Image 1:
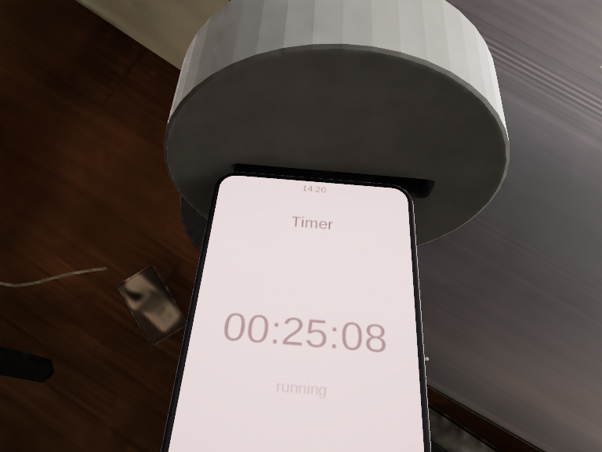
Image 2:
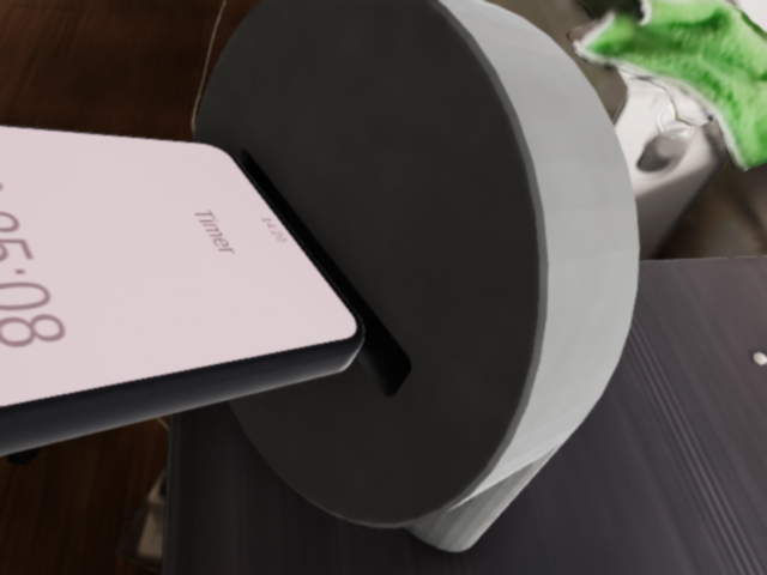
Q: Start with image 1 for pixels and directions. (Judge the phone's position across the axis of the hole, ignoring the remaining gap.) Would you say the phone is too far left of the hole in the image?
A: Yes
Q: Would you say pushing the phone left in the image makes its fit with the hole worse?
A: Yes
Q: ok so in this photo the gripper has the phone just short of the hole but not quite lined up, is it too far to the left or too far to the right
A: too far to the left
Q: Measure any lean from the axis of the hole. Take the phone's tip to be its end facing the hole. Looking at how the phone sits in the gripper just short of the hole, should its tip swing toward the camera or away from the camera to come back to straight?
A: Its tip should swing 3° toward the camera.
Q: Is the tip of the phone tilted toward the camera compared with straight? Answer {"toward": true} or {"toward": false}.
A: {"toward": false}
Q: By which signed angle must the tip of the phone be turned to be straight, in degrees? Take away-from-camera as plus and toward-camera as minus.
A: -3°
